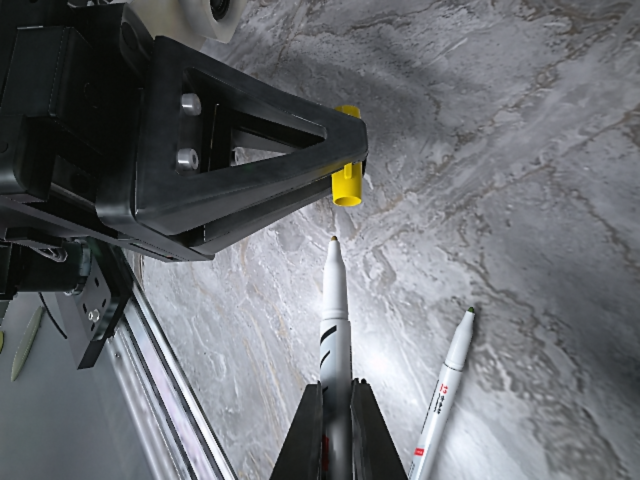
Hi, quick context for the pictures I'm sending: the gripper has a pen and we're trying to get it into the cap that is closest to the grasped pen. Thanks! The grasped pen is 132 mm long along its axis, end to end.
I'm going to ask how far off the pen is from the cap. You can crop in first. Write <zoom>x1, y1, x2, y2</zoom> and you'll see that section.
<zoom>260, 160, 430, 330</zoom>
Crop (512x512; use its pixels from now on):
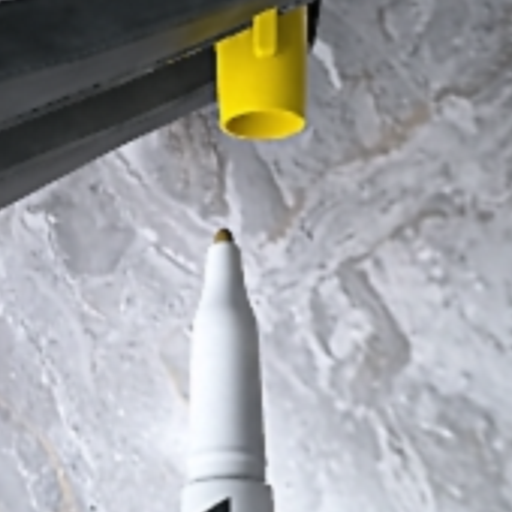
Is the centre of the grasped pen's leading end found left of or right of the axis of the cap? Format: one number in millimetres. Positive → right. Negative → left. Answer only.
-5.2
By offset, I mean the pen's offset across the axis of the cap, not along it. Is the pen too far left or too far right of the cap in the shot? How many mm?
Left, 5.2 mm
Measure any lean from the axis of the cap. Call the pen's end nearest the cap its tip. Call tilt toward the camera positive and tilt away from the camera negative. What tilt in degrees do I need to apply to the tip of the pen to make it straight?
+13°
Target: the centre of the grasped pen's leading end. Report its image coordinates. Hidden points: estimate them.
(223,228)
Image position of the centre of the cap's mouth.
(263,125)
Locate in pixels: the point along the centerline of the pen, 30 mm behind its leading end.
(227,467)
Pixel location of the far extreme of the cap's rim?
(262,138)
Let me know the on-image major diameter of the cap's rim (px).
74 px
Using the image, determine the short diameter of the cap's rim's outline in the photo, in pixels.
27 px
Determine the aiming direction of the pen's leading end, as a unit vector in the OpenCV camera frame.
[0.01, -0.89, 0.46]
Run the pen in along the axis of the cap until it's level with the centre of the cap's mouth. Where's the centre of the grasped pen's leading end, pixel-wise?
(222,125)
